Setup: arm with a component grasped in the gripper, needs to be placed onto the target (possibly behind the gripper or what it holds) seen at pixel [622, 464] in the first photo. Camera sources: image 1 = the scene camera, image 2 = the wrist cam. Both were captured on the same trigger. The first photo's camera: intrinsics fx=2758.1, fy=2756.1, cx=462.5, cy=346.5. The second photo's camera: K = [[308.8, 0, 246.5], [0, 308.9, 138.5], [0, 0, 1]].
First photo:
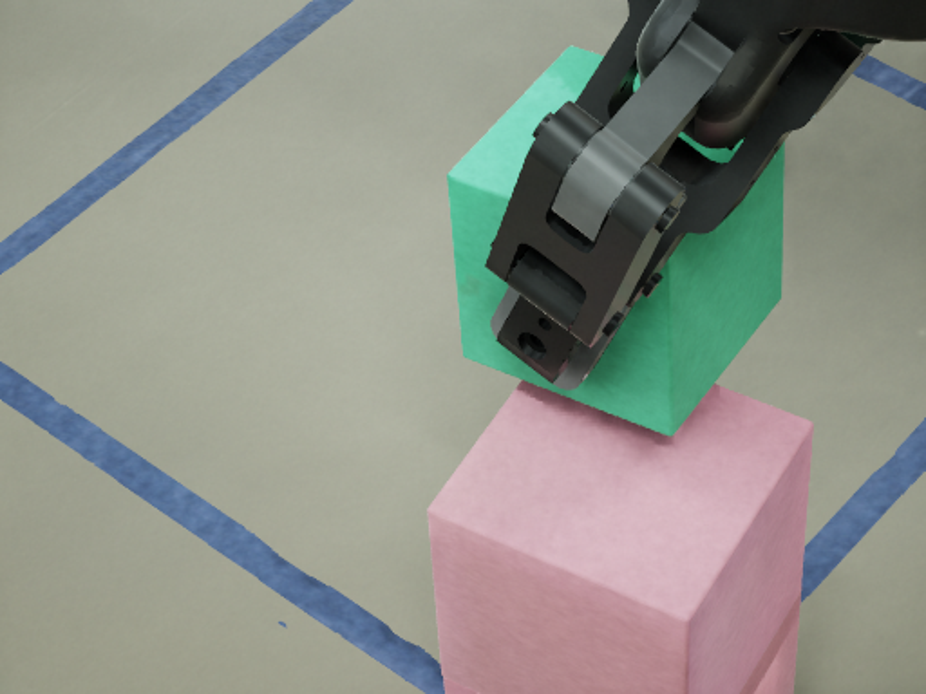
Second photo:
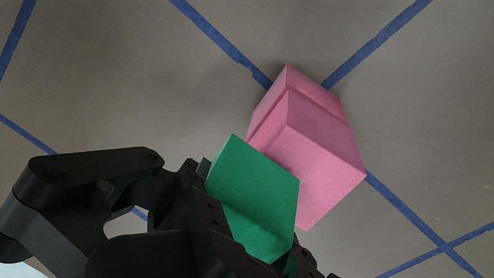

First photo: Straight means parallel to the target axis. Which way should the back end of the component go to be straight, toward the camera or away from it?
Toward the camera, by 5°.
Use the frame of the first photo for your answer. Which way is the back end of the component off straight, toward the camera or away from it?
Away from the camera, by 5°.
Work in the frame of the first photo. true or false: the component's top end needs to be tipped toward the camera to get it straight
true
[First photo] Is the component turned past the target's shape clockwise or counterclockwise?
clockwise
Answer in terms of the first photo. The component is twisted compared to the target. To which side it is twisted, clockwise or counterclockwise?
Clockwise
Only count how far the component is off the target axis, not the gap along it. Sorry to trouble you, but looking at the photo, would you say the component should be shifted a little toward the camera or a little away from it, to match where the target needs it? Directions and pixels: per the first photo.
toward
